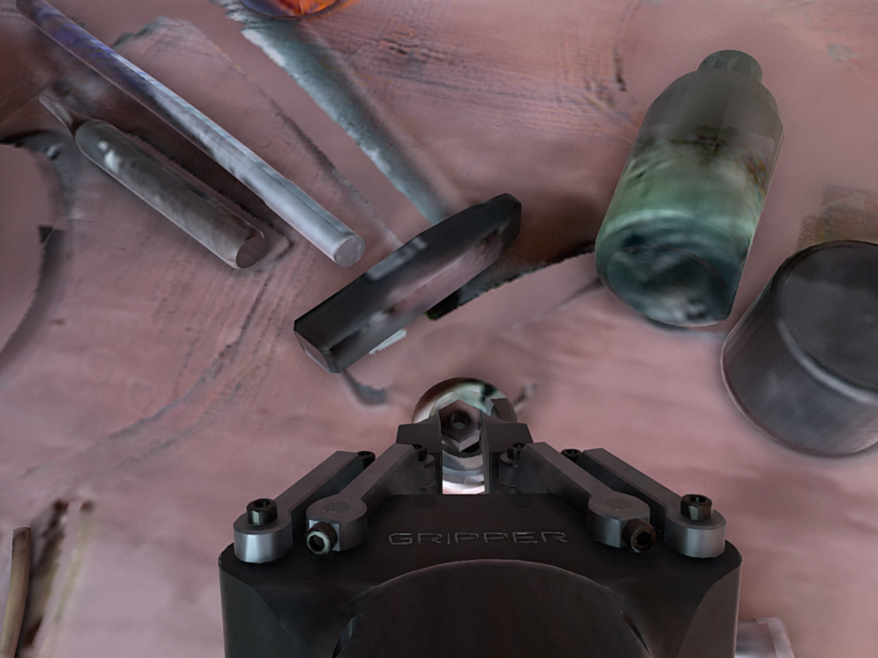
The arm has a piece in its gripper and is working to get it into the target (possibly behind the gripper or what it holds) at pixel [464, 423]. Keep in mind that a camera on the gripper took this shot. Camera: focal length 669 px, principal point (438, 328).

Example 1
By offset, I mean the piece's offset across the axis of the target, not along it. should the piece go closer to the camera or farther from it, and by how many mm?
farther from the camera, 3 mm

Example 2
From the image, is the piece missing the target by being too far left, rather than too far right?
Yes

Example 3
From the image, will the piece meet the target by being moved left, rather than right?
No
